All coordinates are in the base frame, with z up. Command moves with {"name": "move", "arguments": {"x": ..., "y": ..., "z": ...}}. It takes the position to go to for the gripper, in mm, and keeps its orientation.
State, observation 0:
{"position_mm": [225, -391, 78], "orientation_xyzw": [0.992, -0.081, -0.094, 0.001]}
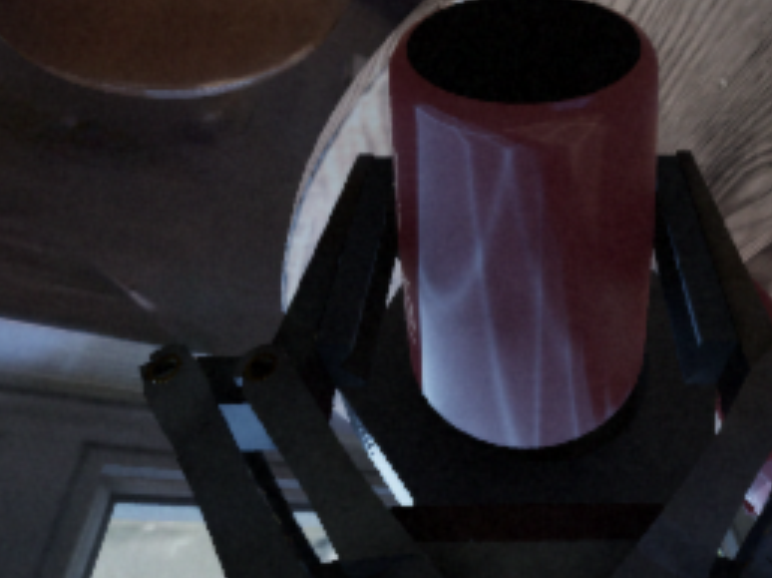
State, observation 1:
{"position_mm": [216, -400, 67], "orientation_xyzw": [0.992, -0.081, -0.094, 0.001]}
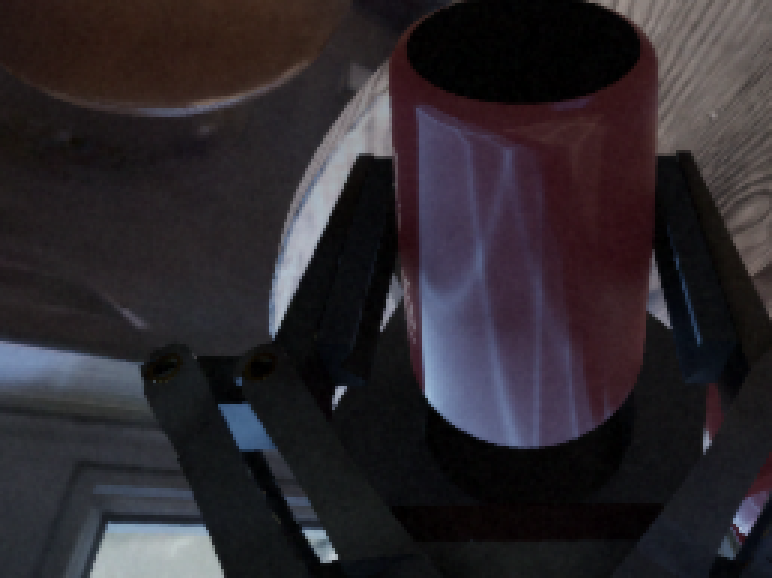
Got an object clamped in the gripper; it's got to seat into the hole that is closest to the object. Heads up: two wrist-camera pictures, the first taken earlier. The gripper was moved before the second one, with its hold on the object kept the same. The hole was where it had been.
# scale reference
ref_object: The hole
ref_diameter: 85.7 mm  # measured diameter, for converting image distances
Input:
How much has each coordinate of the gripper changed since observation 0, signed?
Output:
[-9, -9, -11]

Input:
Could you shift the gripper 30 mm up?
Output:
{"name": "move", "arguments": {"x": 216, "y": -400, "z": 97}}
